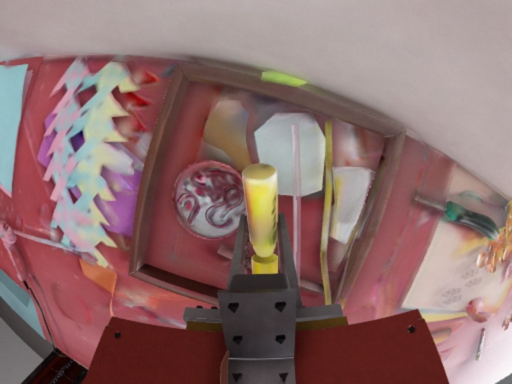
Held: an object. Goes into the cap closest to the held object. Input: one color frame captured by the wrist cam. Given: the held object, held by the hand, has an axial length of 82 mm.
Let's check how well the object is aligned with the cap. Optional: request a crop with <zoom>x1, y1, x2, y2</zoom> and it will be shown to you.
<zoom>190, 150, 320, 280</zoom>
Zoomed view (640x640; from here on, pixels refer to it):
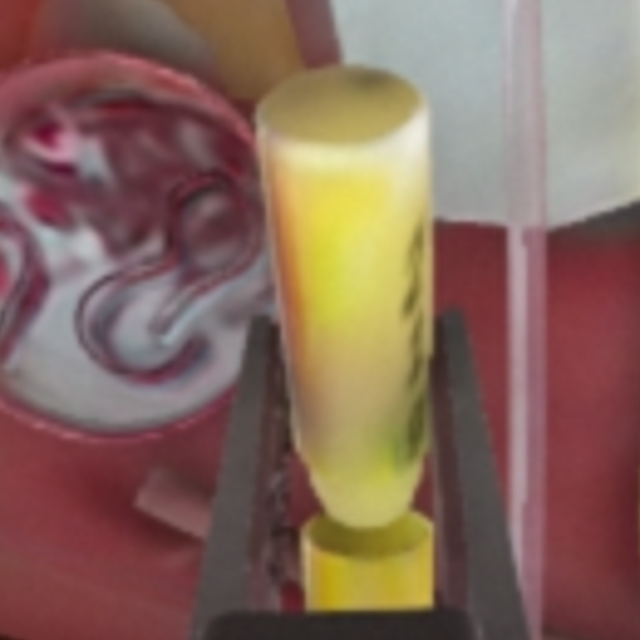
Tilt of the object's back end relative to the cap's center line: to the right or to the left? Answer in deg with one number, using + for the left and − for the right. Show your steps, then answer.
Leading end at (366, 491)
50 mm back along its center line: (353, 284)
If it were straight, that would be at (360, 225)
The difference has a component of 8.0 px to the left
At about 6.13 px/mm, that's 8.0 / 6.13 = 1.3 mm
Its back end leans asin(1.3 / 50) = 1° that way, so its leading end points to the right
Answer: 1
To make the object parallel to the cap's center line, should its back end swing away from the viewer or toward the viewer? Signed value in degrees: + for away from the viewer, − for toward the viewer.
26
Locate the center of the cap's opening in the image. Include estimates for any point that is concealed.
(367, 530)
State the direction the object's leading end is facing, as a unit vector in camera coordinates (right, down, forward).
[0.07, 0.81, 0.58]
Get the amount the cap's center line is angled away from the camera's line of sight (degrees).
64°
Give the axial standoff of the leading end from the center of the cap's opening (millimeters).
7.3 mm
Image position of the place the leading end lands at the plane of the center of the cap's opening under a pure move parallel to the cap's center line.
(367, 526)
